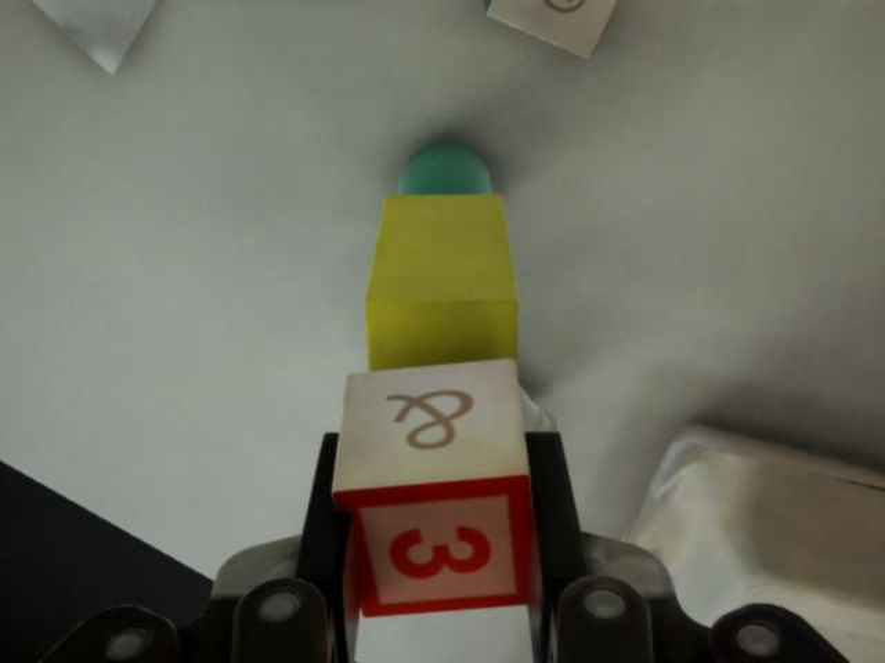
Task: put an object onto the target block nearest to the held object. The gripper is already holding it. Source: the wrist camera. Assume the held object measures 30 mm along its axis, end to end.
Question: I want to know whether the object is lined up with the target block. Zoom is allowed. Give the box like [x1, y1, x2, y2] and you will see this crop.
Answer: [240, 240, 660, 660]
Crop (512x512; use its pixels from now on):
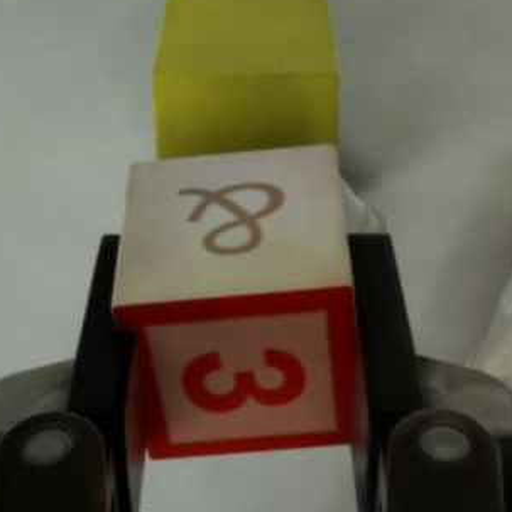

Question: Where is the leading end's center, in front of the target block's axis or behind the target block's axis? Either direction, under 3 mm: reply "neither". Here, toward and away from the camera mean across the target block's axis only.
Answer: behind

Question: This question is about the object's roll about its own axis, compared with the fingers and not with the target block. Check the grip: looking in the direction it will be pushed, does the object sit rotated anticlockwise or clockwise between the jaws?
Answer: It sits rotated anticlockwise between the jaws.

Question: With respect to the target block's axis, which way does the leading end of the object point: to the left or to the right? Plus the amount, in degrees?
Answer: 1.1° left

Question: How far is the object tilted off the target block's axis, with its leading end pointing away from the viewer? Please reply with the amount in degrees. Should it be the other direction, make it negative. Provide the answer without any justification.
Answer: -7.3

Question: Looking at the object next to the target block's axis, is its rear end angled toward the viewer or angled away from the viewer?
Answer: away

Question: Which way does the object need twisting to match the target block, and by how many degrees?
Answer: Clockwise, 5.5°

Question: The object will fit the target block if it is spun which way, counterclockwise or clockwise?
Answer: clockwise

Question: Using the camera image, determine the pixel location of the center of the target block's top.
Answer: (246, 155)

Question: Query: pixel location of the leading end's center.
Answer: (242, 229)

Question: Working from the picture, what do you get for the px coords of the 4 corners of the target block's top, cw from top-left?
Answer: (149, 73), (341, 71), (336, 232), (159, 233)

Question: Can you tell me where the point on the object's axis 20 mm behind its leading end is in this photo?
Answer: (243, 324)

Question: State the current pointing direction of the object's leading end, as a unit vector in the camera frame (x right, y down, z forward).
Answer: [-0.01, -0.57, 0.82]

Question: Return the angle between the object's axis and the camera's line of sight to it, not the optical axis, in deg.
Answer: 40.7

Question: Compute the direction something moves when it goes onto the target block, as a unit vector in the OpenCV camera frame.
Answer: [0.01, -0.46, 0.89]

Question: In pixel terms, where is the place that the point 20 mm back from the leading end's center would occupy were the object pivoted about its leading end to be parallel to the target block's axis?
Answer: (241, 310)

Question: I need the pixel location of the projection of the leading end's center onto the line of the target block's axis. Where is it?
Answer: (246, 186)

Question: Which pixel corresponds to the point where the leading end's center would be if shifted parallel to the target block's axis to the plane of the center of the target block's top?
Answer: (243, 197)
